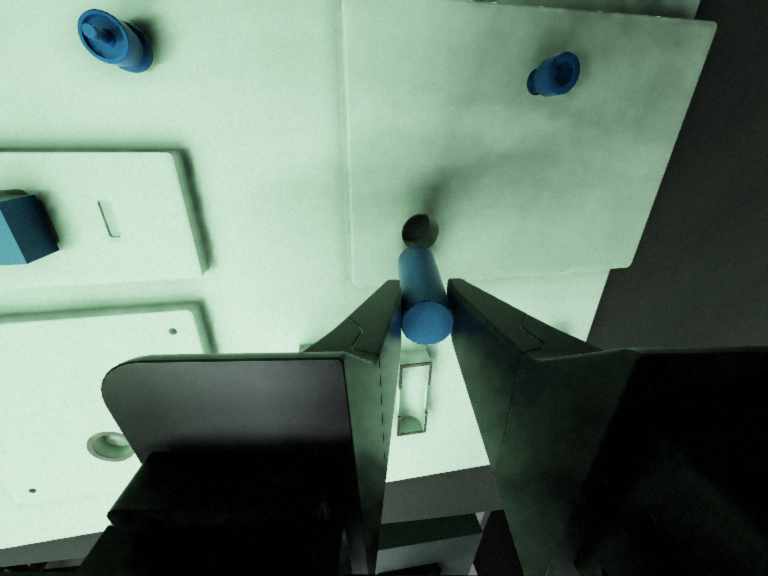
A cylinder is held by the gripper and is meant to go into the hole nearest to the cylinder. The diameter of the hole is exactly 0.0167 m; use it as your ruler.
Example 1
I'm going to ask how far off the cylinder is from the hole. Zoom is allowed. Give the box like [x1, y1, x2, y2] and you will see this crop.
[300, 180, 490, 370]
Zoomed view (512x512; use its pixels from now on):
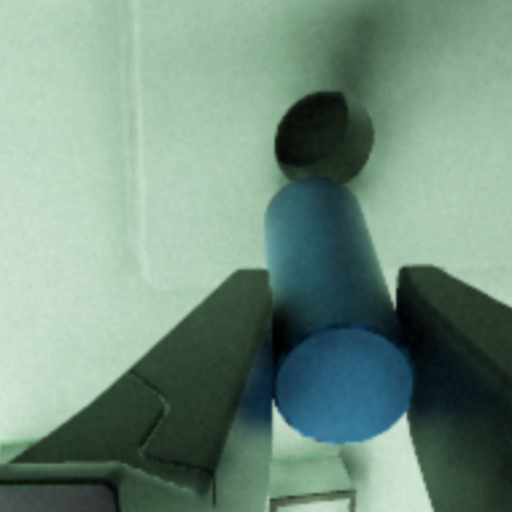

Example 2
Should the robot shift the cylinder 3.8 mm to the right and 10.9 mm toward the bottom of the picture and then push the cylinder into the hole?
No. That move goes the wrong way. Tilt the cylinder's back end 12° to the right, pivoting on its leading end. Shift the cylinder 3.8 mm to the right and 10.9 mm toward the top of the picture. Then guide it straight in.

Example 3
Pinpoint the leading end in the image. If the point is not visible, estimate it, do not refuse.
[313, 222]

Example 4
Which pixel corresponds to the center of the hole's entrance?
[325, 142]

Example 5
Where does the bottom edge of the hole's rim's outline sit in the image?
[322, 190]

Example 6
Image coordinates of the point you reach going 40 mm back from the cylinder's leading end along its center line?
[335, 344]

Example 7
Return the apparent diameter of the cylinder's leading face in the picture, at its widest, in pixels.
100 px

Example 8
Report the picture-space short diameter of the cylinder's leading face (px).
92 px

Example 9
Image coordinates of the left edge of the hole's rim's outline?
[275, 144]

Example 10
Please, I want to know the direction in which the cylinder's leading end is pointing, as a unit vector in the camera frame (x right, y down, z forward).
[0.02, -0.44, 0.90]

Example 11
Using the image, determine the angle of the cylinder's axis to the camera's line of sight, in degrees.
22°

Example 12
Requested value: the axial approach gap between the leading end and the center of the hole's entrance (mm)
8.1 mm

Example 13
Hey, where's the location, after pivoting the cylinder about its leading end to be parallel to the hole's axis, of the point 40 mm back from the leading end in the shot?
[402, 340]

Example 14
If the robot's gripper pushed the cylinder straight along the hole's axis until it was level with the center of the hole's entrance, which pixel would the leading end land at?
[300, 205]

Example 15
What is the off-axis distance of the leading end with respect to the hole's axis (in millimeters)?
11.5 mm
